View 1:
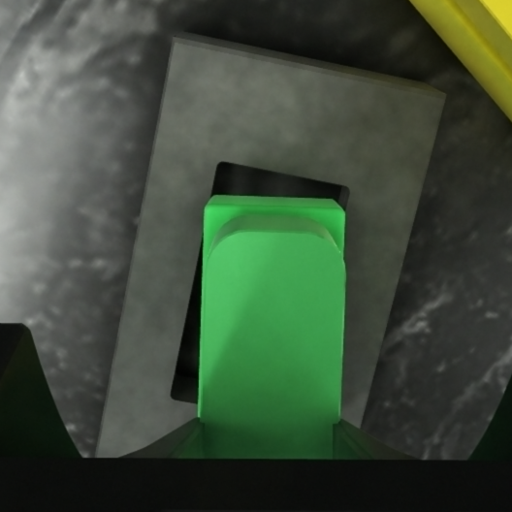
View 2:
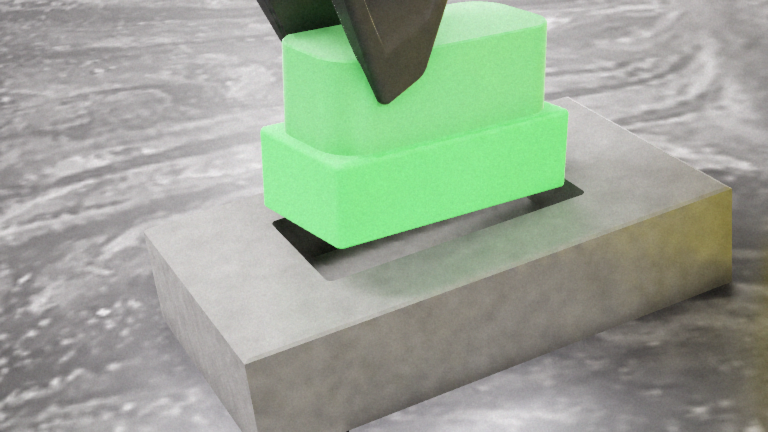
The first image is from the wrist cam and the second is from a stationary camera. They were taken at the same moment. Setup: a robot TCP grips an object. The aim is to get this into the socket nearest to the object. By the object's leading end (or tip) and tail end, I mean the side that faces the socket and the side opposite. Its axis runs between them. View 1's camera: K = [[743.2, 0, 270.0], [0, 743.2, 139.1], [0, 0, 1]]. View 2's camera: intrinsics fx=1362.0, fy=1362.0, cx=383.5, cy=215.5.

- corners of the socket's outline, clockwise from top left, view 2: (269, 222), (511, 143), (586, 193), (328, 282)
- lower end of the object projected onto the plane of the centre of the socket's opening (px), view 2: (419, 218)
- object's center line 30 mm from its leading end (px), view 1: (270, 364)

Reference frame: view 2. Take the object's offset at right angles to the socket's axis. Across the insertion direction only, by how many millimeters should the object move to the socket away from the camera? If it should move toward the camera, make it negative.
+5 mm
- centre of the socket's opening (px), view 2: (427, 207)

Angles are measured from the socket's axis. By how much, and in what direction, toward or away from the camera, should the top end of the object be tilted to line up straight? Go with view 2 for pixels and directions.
6° toward the camera

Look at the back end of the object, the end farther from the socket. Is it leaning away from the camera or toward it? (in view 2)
Away
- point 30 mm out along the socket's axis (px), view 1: (259, 351)
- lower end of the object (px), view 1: (268, 322)
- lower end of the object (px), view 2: (416, 194)
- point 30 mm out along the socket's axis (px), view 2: (413, 88)
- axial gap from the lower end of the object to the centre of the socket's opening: 6 mm
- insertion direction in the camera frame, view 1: [-0.03, -0.19, 0.98]
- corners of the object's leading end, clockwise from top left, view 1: (210, 194), (336, 198), (326, 448), (202, 444)

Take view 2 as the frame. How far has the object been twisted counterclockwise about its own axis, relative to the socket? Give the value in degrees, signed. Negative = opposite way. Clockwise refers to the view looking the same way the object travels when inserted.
10

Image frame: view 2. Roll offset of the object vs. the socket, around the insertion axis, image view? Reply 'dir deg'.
ccw 10
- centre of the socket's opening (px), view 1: (257, 295)
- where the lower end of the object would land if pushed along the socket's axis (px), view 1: (268, 312)

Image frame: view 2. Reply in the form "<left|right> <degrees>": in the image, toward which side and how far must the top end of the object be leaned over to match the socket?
left 6

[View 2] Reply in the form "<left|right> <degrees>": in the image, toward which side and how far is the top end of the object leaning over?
right 6

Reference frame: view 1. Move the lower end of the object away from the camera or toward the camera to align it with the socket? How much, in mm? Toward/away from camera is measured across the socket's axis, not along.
toward, 5 mm
